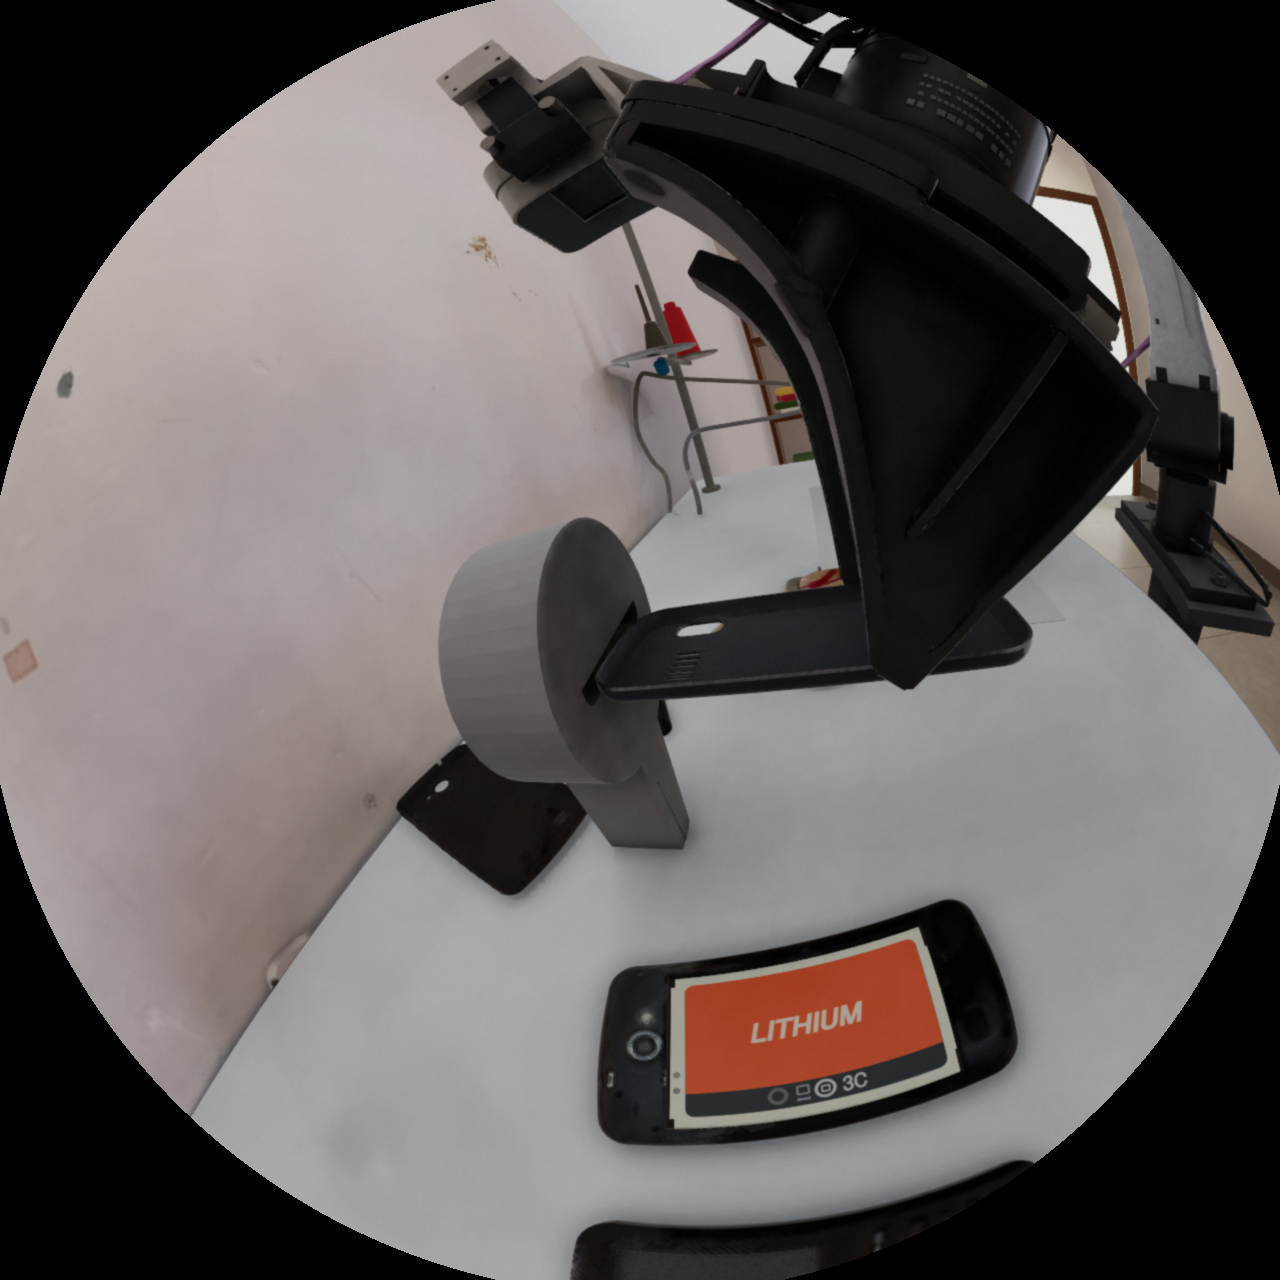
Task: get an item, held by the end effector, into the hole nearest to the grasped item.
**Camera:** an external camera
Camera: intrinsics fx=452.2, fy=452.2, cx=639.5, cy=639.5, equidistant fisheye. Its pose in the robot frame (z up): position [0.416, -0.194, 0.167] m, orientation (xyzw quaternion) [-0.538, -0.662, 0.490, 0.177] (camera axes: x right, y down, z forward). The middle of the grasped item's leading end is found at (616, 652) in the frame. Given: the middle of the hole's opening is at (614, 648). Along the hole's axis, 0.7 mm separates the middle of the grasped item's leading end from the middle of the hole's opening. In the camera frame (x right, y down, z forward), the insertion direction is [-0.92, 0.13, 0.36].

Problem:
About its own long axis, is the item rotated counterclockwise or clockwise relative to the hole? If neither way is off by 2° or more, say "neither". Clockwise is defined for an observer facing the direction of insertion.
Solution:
clockwise

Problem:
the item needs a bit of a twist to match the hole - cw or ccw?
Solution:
ccw

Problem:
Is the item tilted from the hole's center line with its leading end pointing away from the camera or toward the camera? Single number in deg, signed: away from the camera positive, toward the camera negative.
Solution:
+1

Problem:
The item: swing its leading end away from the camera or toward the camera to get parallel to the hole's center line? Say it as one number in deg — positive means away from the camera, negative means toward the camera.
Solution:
-1

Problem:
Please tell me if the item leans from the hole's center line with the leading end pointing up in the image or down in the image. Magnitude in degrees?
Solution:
1° up

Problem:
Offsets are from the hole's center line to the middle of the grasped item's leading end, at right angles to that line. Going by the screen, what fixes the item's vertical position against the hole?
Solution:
Bring it higher

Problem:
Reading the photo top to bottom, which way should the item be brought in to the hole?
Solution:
Toward the top

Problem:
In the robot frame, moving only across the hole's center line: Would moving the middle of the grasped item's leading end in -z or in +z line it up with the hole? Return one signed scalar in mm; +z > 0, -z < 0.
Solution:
+1.0

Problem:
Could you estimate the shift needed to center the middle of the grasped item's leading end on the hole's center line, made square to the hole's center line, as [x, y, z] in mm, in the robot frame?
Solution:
[-1.3, -0.2, 1.0]

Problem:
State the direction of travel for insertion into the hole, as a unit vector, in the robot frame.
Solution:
[0.13, -0.99, 0.00]
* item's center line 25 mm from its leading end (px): (692, 645)
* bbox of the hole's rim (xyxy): [584, 601, 637, 705]
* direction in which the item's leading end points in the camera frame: [-0.92, 0.10, 0.38]
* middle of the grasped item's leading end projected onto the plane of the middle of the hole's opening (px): (614, 653)
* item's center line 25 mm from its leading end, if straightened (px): (693, 642)
